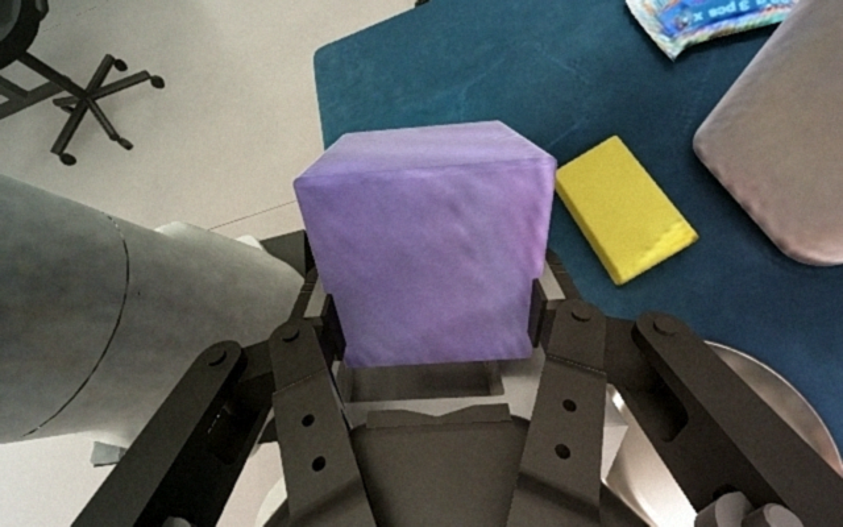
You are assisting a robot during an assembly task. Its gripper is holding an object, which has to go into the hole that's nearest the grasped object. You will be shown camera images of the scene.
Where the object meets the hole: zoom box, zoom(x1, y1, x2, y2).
zoom(250, 140, 630, 520)
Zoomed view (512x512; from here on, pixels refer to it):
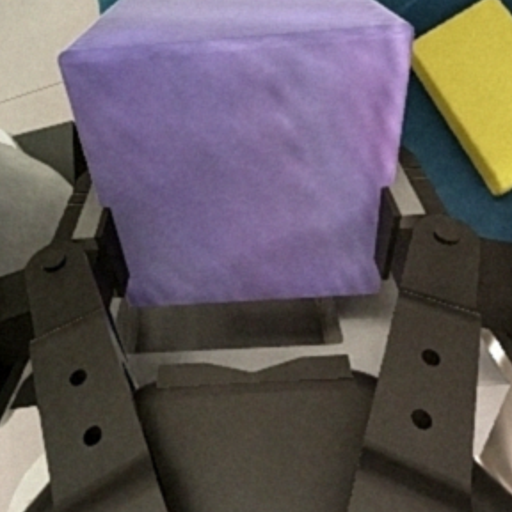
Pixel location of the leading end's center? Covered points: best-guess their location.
(247, 222)
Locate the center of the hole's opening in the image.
(224, 265)
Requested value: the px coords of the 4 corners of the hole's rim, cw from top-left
(143, 212), (305, 204), (345, 344), (105, 355)
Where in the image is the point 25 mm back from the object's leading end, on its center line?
(242, 160)
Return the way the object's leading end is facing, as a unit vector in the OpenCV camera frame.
[0.08, 0.85, 0.52]
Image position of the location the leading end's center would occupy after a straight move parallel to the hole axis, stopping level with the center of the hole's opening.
(249, 265)
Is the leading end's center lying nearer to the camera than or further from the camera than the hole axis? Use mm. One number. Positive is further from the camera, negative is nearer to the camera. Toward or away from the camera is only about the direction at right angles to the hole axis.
-0.8
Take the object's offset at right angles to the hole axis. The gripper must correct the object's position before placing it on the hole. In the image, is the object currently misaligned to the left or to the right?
To the right
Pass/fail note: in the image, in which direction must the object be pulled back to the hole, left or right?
Left
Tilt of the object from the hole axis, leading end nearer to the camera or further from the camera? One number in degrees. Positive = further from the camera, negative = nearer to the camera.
+1.3
